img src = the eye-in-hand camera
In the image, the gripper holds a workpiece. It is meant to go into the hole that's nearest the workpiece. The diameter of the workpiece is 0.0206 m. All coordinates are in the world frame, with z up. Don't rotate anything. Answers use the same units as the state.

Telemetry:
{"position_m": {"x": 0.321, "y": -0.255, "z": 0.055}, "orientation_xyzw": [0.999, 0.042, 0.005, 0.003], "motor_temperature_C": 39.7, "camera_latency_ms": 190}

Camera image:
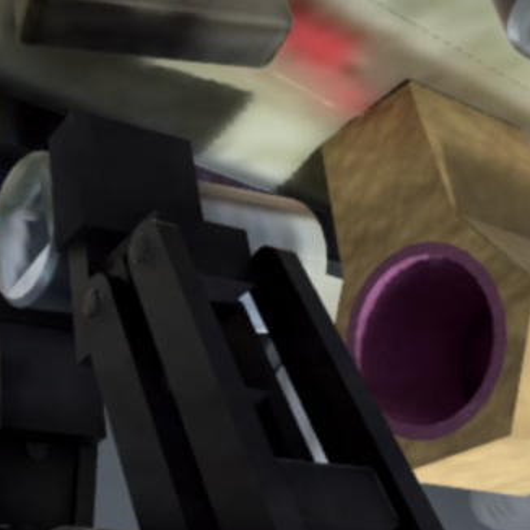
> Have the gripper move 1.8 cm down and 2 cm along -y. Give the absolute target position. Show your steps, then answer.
Now at {"x": 0.321, "y": -0.255, "z": 0.055}
Move by {"x": 0.000, "y": -0.020, "z": -0.018}
x: 0.321 + 0.000 = 0.321
y: -0.255 - 0.020 = -0.275
z: 0.055 - 0.018 = 0.037
So: {"x": 0.321, "y": -0.275, "z": 0.037}
